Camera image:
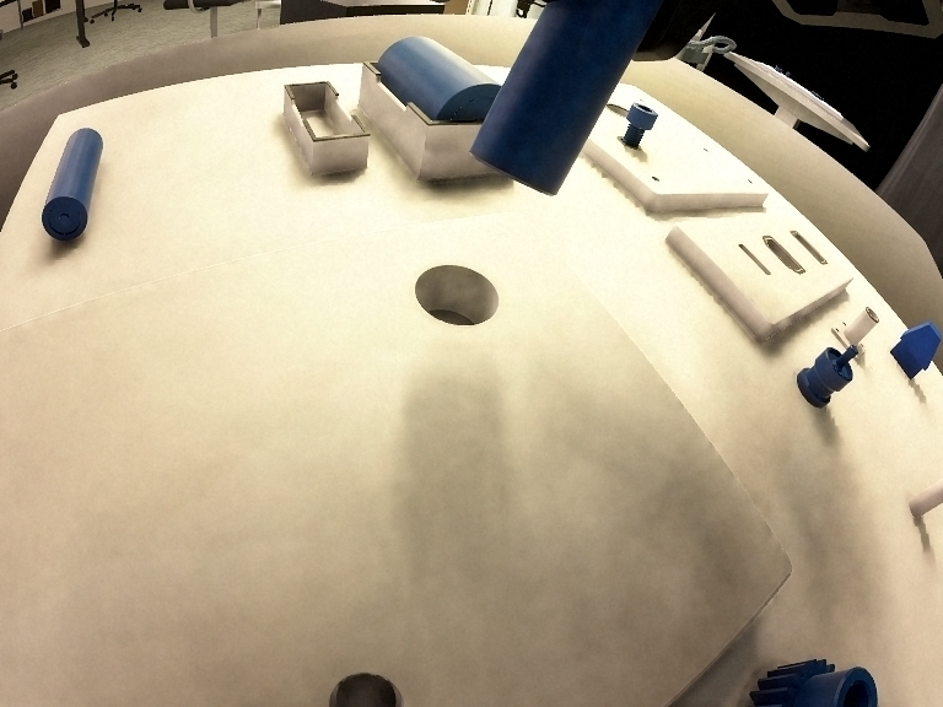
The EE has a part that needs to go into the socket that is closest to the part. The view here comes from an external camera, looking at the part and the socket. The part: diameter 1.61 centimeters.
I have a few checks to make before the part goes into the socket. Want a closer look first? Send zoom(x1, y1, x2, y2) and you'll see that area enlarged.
zoom(250, 0, 750, 500)
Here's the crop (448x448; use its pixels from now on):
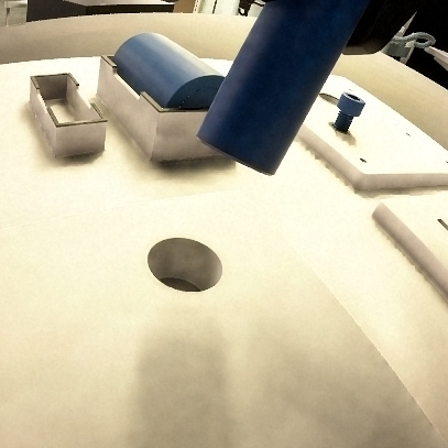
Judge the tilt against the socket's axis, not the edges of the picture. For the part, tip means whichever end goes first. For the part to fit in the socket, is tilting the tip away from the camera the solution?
Yes
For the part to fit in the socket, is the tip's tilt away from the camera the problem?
No
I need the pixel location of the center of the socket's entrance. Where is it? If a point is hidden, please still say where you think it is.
[185, 262]
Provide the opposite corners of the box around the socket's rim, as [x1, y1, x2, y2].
[147, 237, 222, 291]
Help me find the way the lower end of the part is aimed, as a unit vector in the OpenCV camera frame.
[-0.43, 0.78, 0.44]
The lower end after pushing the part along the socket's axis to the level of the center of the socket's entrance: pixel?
[201, 260]
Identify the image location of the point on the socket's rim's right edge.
[222, 273]
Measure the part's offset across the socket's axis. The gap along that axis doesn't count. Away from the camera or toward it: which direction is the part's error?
Away from the camera.
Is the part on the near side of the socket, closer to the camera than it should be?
No
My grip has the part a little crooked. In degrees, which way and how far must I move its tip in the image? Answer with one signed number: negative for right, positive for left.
-10°
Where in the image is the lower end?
[234, 156]
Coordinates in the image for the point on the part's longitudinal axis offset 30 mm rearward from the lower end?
[308, 19]
